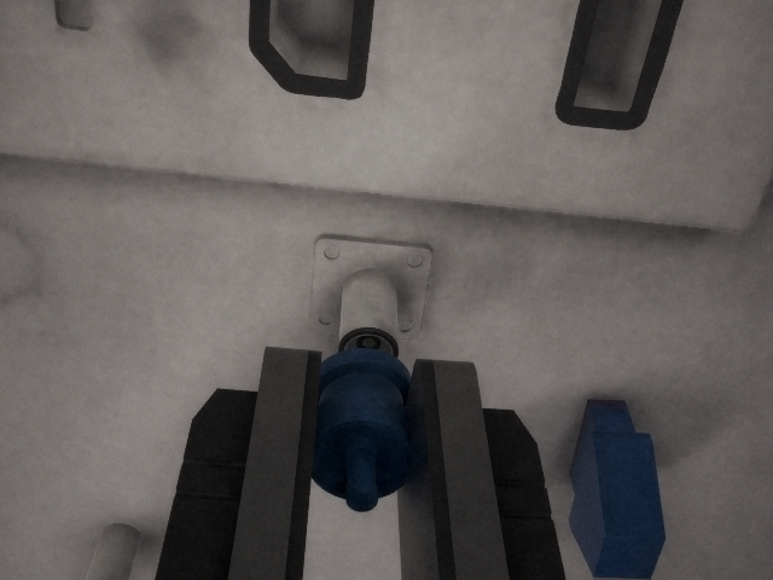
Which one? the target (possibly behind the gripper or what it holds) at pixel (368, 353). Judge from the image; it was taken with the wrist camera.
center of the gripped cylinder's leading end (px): (360, 388)
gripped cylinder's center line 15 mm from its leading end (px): (361, 460)
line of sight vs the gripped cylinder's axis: 35°
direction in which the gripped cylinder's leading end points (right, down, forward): [-0.04, -0.48, 0.88]
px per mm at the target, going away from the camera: 5.6
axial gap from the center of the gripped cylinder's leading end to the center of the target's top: 4 mm
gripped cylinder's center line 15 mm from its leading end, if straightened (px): (357, 470)
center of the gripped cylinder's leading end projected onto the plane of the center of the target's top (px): (361, 369)
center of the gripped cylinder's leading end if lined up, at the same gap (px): (368, 372)
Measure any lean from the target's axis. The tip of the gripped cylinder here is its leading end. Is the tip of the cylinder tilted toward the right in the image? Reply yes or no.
no
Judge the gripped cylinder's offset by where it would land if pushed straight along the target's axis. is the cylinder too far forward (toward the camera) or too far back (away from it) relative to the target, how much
too far back, 3 mm
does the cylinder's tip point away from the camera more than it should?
yes
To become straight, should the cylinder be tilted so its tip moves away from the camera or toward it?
It should be tilted so its tip moves toward the camera.
